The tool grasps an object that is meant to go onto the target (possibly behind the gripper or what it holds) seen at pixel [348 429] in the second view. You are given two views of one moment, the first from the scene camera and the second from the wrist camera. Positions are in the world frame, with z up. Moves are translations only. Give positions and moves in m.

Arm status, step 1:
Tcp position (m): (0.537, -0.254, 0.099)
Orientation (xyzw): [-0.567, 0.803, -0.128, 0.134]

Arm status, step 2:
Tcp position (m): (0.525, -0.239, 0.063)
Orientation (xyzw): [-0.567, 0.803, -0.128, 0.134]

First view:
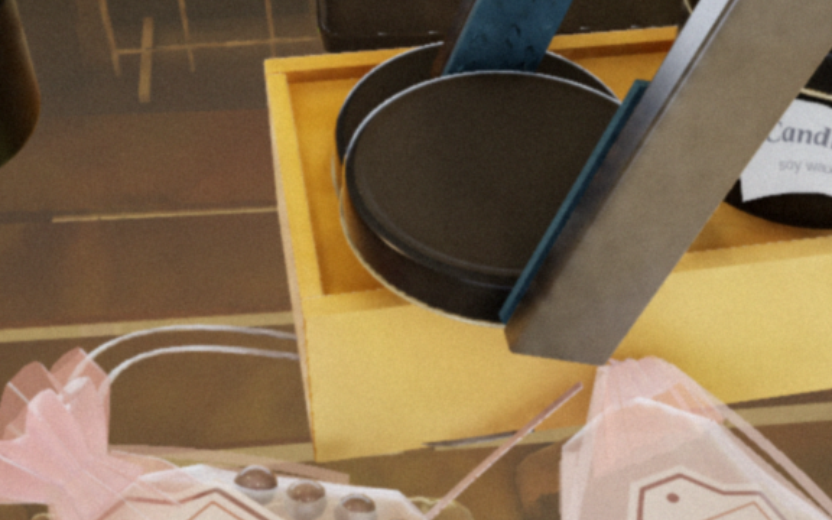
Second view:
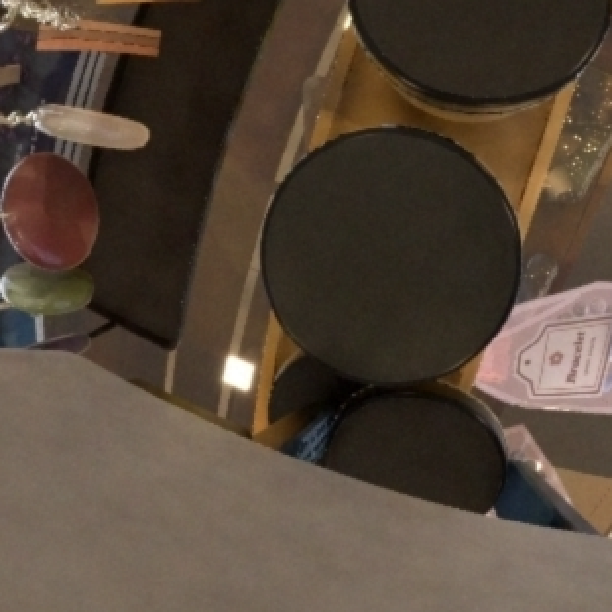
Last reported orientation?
[-0.567, 0.803, -0.128, 0.134]
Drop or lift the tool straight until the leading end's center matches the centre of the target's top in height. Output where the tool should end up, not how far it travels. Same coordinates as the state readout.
(0.525, -0.239, 0.059)
